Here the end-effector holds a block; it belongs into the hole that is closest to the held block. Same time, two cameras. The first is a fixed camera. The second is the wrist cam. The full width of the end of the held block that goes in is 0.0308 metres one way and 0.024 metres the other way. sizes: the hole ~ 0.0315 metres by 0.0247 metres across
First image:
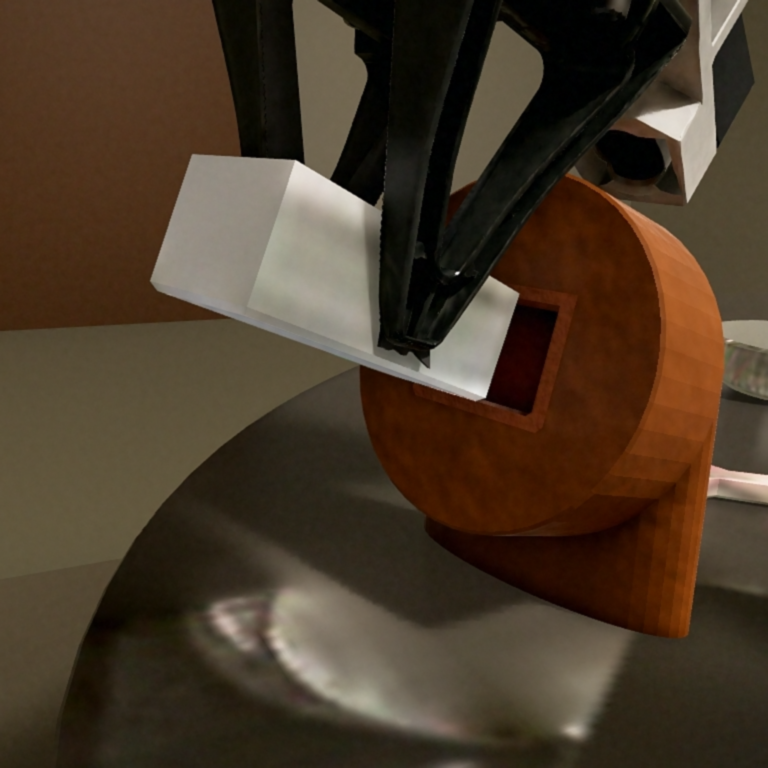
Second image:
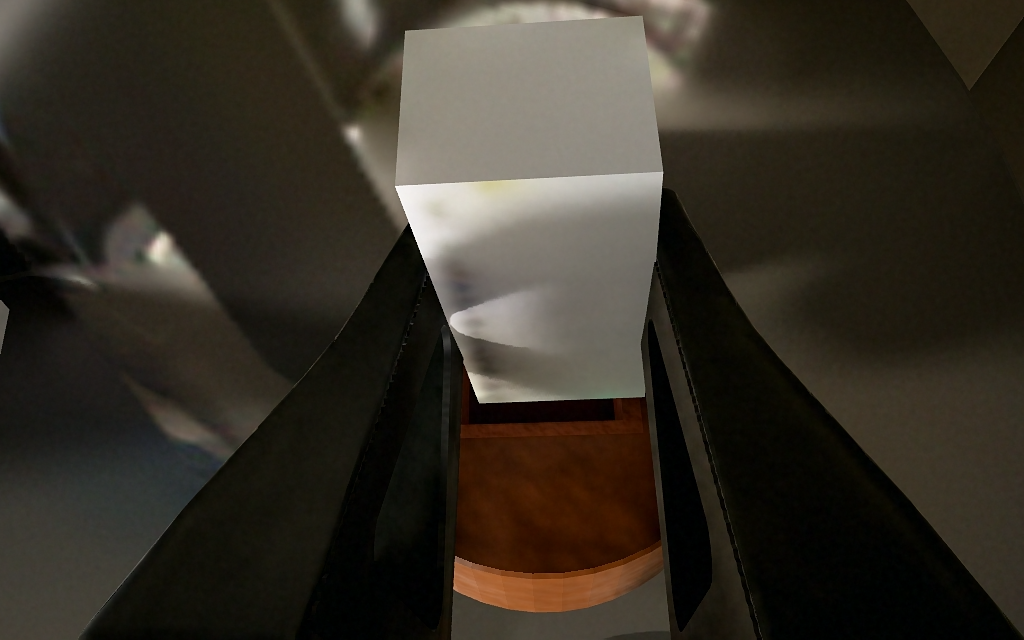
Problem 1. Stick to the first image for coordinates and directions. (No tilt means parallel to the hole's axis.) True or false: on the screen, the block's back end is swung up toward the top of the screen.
True
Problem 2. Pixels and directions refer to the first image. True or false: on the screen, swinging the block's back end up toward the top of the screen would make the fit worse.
True
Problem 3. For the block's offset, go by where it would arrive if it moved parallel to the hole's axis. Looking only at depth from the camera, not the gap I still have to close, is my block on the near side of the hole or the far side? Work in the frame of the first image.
It's on the far side.
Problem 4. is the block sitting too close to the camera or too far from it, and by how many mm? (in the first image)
too far from the camera, 3.6 mm
